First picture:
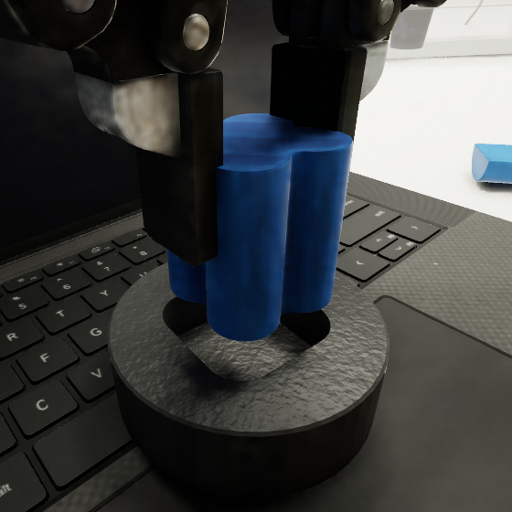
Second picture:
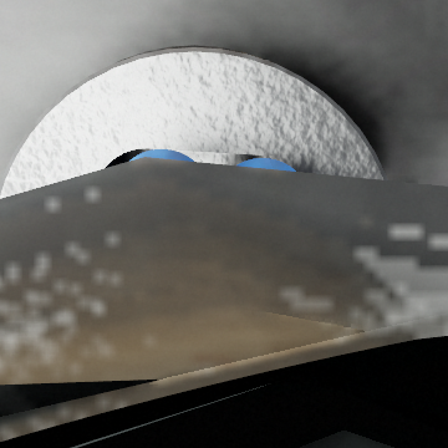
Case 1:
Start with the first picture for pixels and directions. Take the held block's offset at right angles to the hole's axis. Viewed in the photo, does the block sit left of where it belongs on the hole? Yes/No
No
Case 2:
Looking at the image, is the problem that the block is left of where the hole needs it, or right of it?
It's right of it.
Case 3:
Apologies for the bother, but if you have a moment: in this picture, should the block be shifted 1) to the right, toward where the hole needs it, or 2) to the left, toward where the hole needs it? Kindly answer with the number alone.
2
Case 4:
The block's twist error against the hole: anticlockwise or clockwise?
The twist error is clockwise.
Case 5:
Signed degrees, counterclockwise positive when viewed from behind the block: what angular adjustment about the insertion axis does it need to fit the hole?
+2
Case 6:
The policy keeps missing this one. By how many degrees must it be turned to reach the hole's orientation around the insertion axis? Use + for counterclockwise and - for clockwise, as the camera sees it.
2°
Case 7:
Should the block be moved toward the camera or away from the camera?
away from the camera
